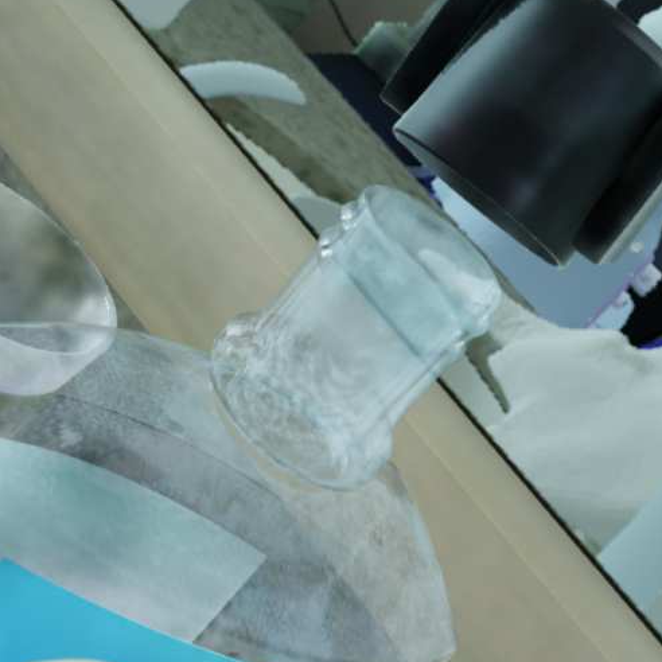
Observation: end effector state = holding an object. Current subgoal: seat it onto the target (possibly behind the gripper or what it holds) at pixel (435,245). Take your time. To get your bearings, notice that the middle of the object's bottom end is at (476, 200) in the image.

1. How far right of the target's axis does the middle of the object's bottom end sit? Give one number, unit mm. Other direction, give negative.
0.2
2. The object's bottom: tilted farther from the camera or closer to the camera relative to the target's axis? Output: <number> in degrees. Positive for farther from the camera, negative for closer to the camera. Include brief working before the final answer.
If it were straight, the object would be seen about 73° from end-on
It's seen about 94° from end-on
Its upper end leans 94 - 73 = 21° farther from the camera, so its bottom points closer to the camera
Answer: -21
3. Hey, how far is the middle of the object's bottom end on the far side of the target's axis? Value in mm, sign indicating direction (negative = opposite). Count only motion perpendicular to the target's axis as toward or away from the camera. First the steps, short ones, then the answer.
Bottom at (476, 200), target at (435, 245)
Gap along the axis ≈ 11.2 mm
Pushed straight on, it lands at (440, 242)
Its miss has a component of 5.1 px farther from the camera
Scale that way ≈ 1.63 px/mm
Offset = 5.1 / 1.63 = 3.1 mm
Answer: 3.1
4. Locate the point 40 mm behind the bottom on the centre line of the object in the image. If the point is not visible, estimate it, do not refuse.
(608, 40)
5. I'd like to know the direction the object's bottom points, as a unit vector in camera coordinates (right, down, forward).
[-0.64, 0.77, 0.02]
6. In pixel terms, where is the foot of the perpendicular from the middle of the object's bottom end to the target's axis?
(472, 203)
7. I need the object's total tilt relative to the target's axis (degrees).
21 deg
